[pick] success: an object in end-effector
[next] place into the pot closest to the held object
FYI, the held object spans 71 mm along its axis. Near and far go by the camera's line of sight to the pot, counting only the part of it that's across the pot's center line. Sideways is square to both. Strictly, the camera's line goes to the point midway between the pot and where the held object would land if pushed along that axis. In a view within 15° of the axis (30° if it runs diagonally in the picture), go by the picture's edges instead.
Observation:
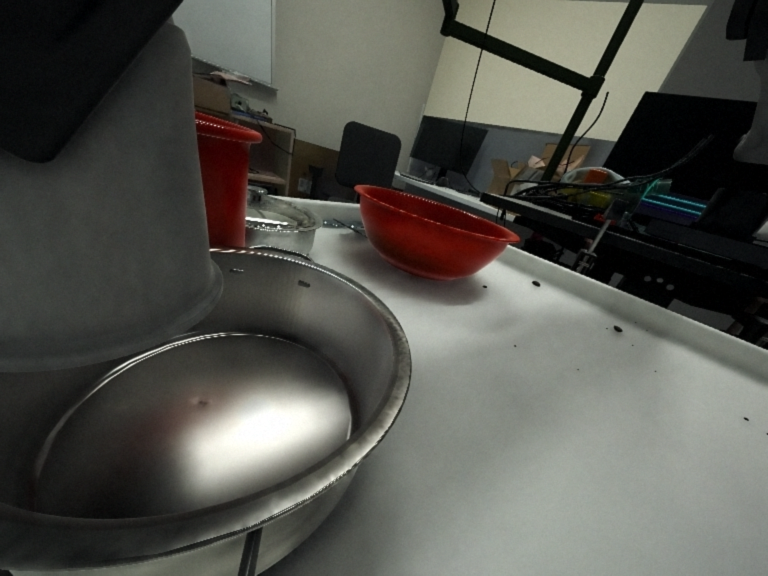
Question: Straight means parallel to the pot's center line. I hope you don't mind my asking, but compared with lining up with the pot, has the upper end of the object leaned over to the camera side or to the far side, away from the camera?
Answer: Camera side

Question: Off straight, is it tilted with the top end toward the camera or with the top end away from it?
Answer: Top toward

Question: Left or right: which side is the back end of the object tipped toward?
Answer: Left

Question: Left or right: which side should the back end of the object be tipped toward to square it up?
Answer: Right
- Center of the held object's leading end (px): [102, 290]
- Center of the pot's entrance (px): [236, 315]
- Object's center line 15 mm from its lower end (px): [83, 228]
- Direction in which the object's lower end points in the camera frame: [-0.27, 0.82, 0.50]
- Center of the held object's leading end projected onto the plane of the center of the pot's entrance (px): [106, 309]
